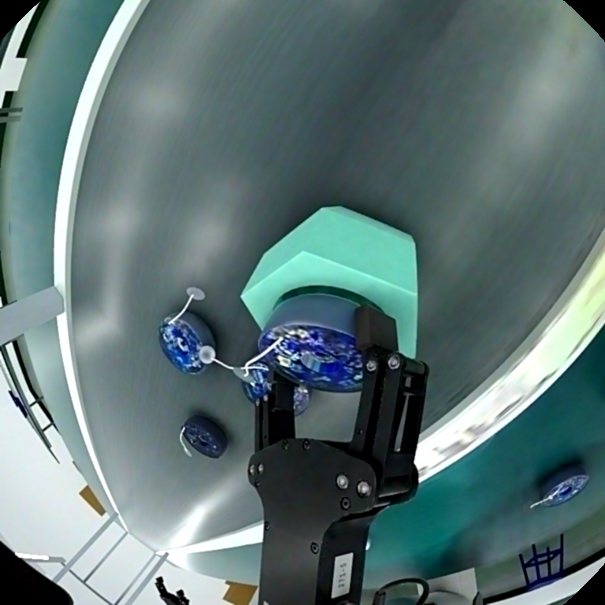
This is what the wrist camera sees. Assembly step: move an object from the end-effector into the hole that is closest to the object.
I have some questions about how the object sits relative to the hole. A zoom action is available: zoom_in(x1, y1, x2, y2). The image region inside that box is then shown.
zoom_in(250, 220, 470, 440)
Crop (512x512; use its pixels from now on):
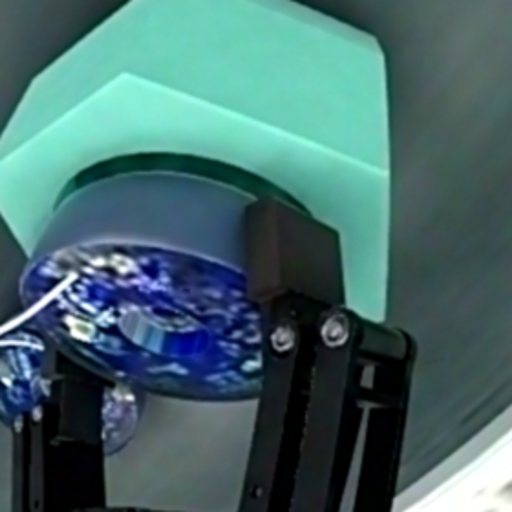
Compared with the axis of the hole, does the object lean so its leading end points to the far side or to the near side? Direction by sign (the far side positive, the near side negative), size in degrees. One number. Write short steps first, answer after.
If it were straight, the object would be seen about 56° from end-on
It's seen about 55° from end-on
Its tail end leans 56 - 55 = 1° to the near side, so its leading end points to the far side
Final answer: 1
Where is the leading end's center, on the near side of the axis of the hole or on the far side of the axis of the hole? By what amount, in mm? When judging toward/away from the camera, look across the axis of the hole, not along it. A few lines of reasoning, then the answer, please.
Leading end at (184, 261), hole at (188, 255)
Gap along the axis ≈ 2.0 mm
Pushed straight in, it lands at (185, 254)
Its miss has a component of 0.0 px to the near side
Scale that way ≈ 2.46 px/mm
Offset = 0.0 / 2.46 = 0.0 mm
Final answer: 0.0 mm
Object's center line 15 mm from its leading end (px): (169, 316)
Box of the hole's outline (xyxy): [52, 151, 333, 329]
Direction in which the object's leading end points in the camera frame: [0.27, -0.73, 0.63]
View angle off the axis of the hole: 55 degrees
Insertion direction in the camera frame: [0.26, -0.74, 0.62]
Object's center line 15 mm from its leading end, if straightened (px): (169, 316)
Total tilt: 1 degree
